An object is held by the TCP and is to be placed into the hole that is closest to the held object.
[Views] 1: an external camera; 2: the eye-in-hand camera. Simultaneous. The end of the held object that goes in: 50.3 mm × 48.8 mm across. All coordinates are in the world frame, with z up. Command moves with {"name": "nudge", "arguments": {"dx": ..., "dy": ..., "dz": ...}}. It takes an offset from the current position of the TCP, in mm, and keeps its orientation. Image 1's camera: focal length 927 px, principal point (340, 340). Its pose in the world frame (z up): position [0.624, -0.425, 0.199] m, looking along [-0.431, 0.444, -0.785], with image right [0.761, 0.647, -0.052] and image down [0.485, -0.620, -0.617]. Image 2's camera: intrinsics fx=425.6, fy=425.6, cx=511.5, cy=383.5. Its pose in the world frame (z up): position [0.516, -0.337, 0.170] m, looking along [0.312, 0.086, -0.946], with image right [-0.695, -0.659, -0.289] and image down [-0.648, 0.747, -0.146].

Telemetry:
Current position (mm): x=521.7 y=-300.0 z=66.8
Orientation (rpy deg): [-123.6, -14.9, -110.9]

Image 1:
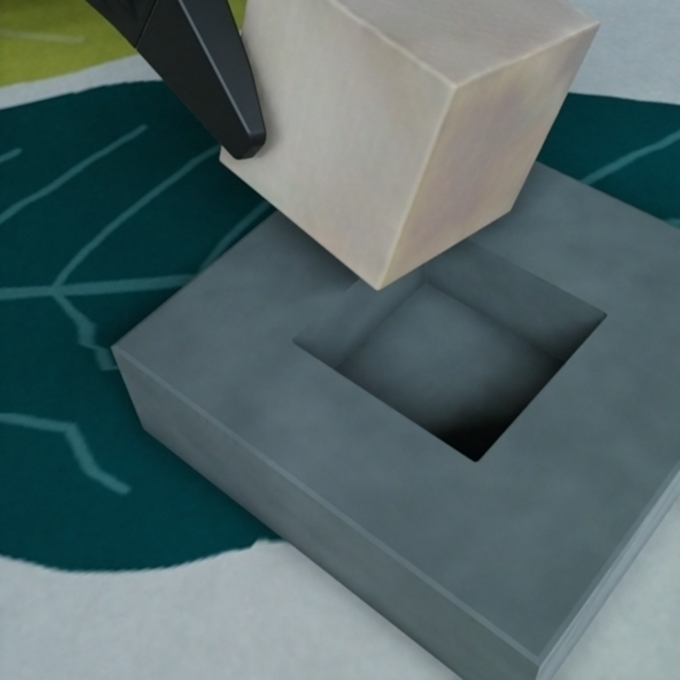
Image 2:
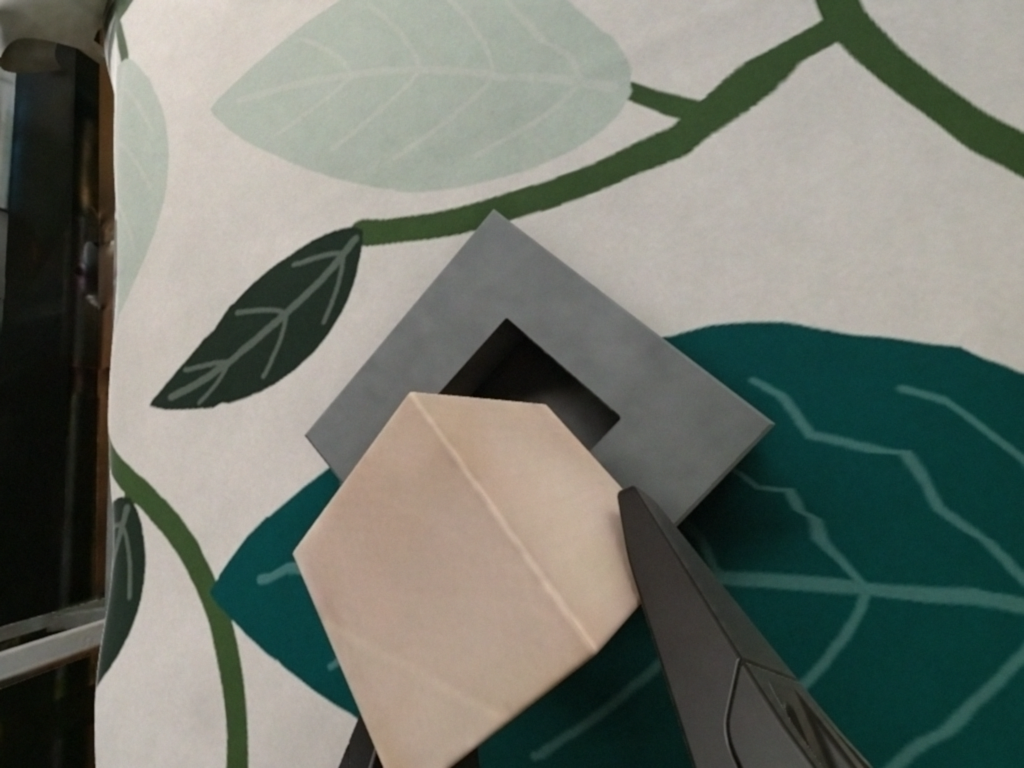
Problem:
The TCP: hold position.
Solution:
{"name": "nudge", "arguments": {"dx": 0.0, "dy": 0.0, "dz": 0.0}}
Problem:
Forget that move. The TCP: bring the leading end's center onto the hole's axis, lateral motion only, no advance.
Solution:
{"name": "nudge", "arguments": {"dx": 32.4, "dy": -11.8, "dz": 0.0}}
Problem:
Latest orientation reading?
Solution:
[-123.6, -14.9, -110.9]
